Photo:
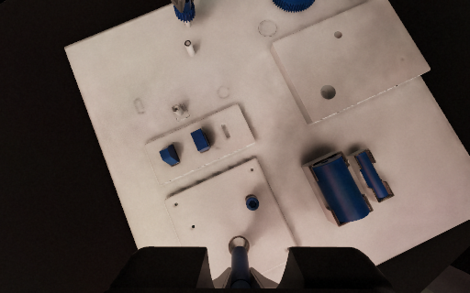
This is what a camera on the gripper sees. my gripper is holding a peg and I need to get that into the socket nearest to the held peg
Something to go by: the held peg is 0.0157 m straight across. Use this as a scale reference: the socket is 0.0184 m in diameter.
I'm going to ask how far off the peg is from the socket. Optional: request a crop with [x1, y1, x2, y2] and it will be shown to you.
[200, 193, 300, 293]
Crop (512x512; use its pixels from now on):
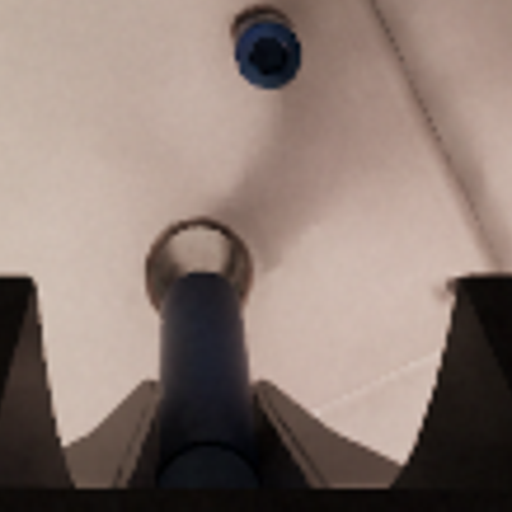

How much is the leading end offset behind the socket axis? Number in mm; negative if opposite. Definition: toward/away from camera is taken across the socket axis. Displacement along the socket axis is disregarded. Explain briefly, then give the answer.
Leading end at (201, 312), socket at (199, 275)
Gap along the axis ≈ 10.6 mm
Pushed straight in, it lands at (200, 285)
Its miss has a component of 9.7 px away from the viewer
Scale that way ≈ 5.21 px/mm
Offset = 9.7 / 5.21 = 1.9 mm
Answer: +1.9

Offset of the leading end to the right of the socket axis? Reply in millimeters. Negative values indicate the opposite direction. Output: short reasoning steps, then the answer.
Leading end at (201, 312), socket at (199, 275)
Gap along the axis ≈ 10.6 mm
Pushed straight in, it lands at (200, 285)
Its miss has a component of 0.4 px to the right
Scale that way ≈ 4.91 px/mm
Offset = 0.4 / 4.91 = 0.1 mm
Answer: +0.1
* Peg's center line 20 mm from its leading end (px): (204, 374)
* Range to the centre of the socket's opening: 20.5 cm
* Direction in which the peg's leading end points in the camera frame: [0.01, 0.11, 0.99]
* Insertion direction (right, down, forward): [0.00, 0.11, 0.99]
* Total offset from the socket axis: 1.9 mm
